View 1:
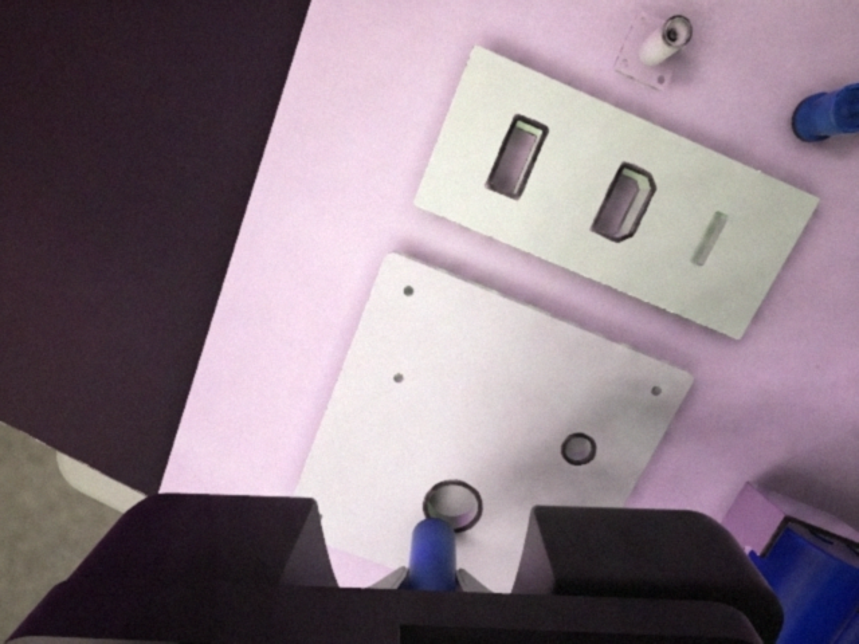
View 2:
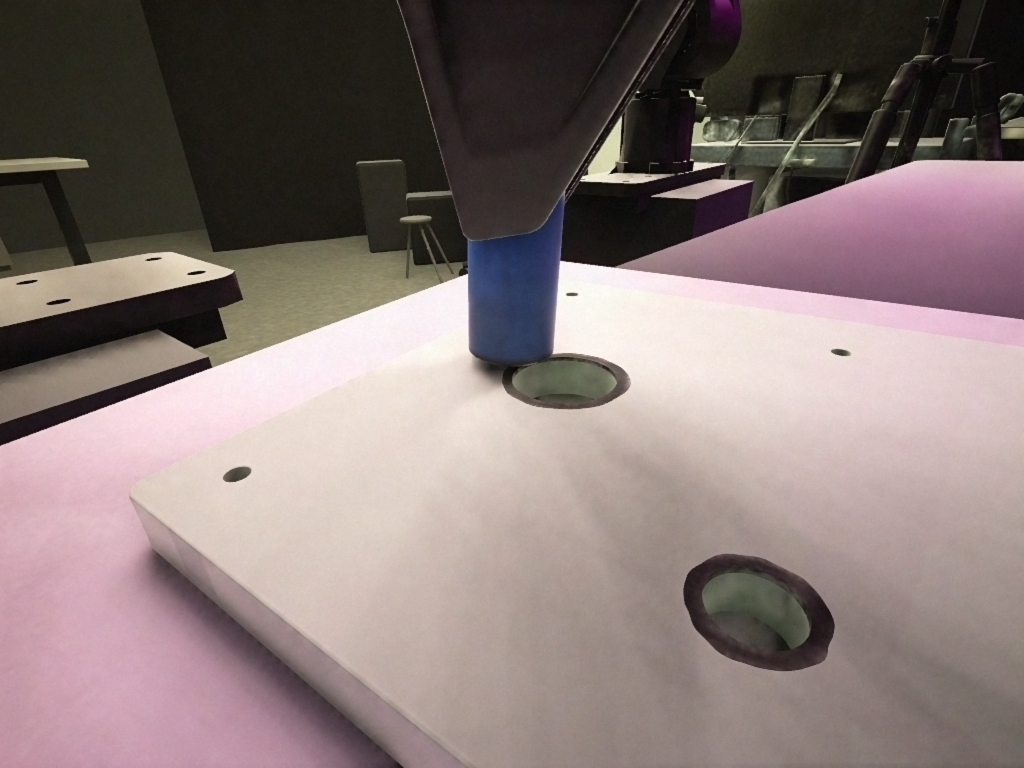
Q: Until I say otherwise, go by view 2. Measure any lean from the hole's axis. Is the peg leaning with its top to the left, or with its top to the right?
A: Top to the right
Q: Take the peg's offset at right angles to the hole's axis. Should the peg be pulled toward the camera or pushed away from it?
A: pulled
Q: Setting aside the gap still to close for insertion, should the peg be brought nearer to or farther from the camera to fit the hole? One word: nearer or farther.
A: nearer
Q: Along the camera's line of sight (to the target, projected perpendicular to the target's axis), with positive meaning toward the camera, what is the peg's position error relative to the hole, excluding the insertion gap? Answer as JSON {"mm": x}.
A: {"mm": -8.8}
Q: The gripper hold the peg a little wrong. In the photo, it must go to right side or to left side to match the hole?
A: Right side
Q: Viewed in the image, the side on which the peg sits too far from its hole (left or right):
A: Left
